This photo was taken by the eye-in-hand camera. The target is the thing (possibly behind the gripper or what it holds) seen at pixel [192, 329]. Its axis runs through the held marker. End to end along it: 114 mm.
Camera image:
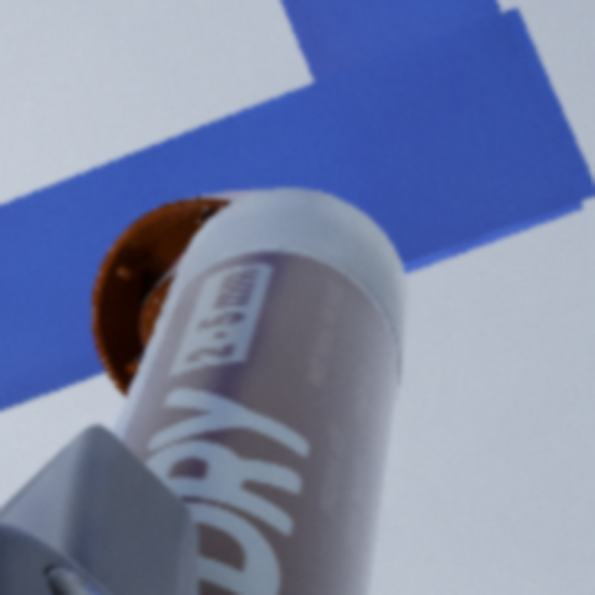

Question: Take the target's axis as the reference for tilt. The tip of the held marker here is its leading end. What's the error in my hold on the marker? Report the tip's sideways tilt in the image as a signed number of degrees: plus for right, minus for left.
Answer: -6°
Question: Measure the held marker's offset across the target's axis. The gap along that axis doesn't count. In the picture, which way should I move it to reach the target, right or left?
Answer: left
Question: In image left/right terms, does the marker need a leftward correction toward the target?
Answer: Yes
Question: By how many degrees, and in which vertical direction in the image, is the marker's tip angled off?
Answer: 7° up
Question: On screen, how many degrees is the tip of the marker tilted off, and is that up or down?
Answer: 7°, up
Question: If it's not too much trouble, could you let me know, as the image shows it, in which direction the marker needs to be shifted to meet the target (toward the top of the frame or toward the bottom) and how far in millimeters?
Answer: Toward the bottom of the frame, 3.1 mm
